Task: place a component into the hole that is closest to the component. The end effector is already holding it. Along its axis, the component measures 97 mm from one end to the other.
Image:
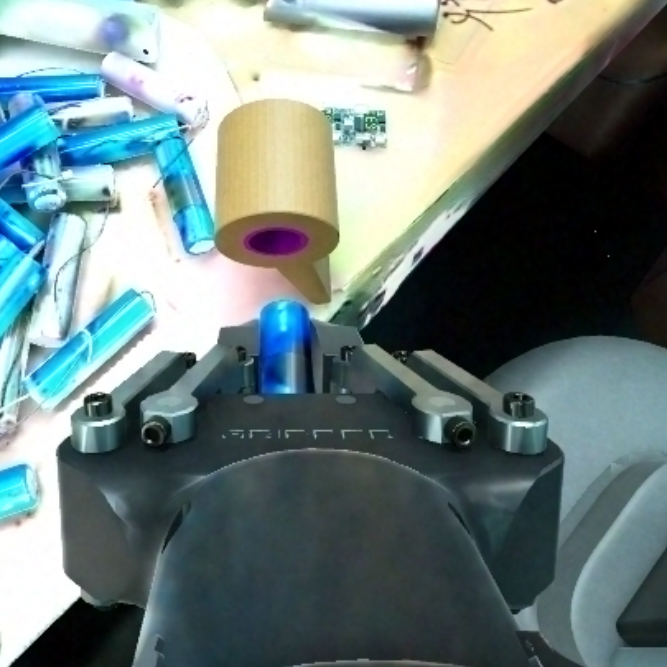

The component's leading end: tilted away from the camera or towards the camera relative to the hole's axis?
away

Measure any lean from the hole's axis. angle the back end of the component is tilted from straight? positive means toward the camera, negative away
+14.6°

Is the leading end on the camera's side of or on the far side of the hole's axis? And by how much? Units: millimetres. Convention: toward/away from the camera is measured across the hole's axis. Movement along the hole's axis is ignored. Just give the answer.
camera's side, 3 mm

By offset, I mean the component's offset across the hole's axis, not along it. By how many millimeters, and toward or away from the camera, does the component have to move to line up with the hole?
3 mm away from the camera.
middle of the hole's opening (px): [276, 242]
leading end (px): [284, 313]
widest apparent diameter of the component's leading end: 50 px
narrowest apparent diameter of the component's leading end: 28 px
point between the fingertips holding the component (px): [283, 325]
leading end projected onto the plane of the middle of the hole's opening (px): [282, 238]
